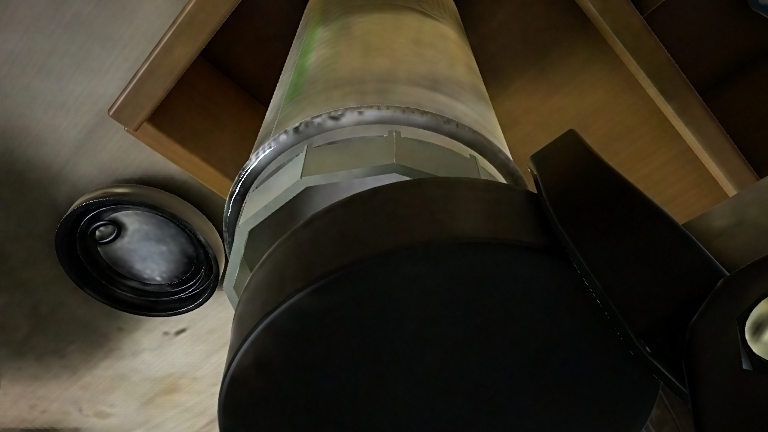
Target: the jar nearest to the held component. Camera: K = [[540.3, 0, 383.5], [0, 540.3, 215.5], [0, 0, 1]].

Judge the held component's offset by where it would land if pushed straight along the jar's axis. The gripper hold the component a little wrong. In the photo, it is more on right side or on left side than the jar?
Right side
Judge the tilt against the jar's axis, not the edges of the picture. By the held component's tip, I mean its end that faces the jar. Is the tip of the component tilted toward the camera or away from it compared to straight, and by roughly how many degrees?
Away from the camera, 5°
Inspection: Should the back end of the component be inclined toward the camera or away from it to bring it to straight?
The back end should be inclined 5° away from the camera.
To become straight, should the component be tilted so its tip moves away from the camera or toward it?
It should be tilted so its tip moves toward the camera.
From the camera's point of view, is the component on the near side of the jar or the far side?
The far side.
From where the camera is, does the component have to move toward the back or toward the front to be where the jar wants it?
front
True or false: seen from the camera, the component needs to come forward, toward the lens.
True
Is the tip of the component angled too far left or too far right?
Too far left
